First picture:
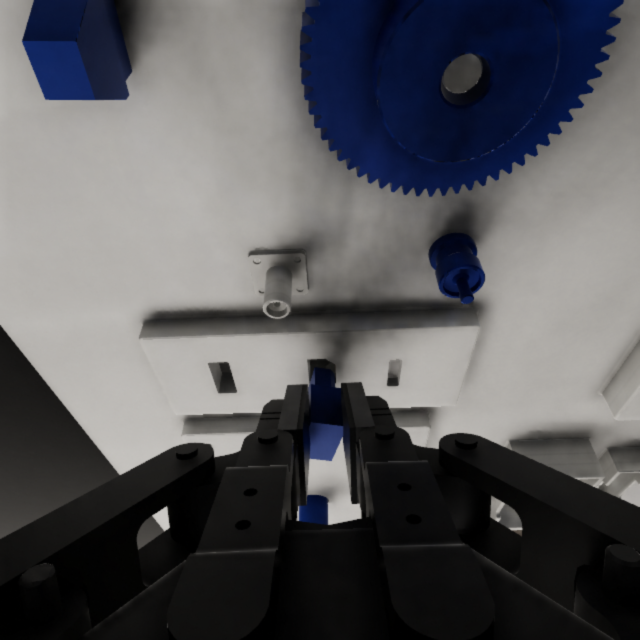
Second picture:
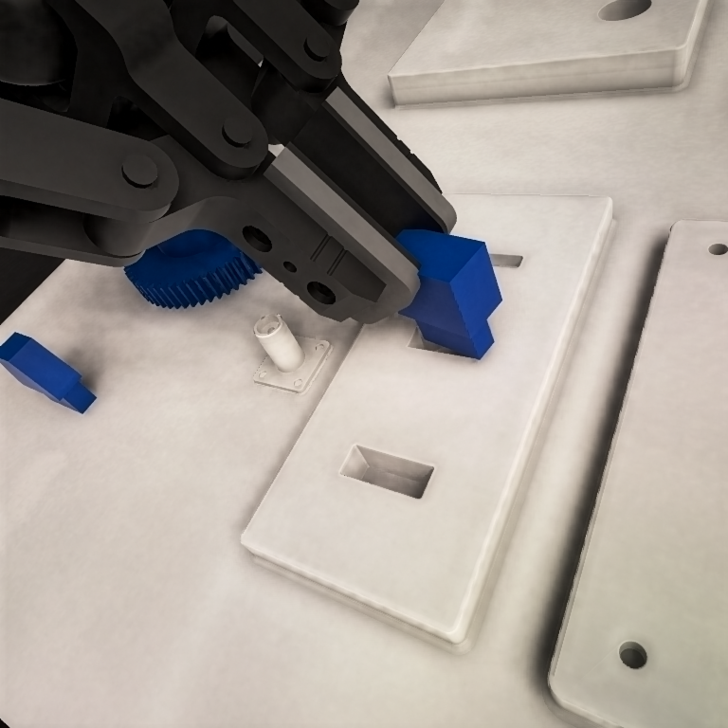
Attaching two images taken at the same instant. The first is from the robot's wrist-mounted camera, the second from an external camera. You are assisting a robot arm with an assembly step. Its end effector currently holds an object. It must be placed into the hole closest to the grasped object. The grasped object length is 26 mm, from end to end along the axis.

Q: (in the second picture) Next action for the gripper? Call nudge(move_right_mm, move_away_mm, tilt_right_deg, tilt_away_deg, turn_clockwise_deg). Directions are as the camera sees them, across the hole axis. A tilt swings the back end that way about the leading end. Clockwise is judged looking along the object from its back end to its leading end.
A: nudge(-2.6, 2.6, 4, -3, 0)
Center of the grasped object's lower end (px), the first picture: (320, 383)
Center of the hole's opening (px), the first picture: (321, 374)
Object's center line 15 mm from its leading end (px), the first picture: (321, 415)
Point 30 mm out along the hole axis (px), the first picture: (323, 448)
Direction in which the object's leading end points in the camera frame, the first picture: [-0.02, -0.67, 0.74]
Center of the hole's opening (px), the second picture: (448, 336)
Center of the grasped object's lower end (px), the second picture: (460, 337)
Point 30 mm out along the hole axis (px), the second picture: (418, 239)
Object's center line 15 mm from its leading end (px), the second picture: (442, 291)
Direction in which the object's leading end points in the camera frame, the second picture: [0.38, 0.63, 0.67]
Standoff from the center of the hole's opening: 1.2 mm
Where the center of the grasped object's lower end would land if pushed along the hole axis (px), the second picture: (461, 341)
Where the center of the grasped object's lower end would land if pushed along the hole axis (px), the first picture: (320, 380)
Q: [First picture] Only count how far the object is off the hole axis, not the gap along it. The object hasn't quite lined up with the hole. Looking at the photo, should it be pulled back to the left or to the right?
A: It should be pulled back to the right.
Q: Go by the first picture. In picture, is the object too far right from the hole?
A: No
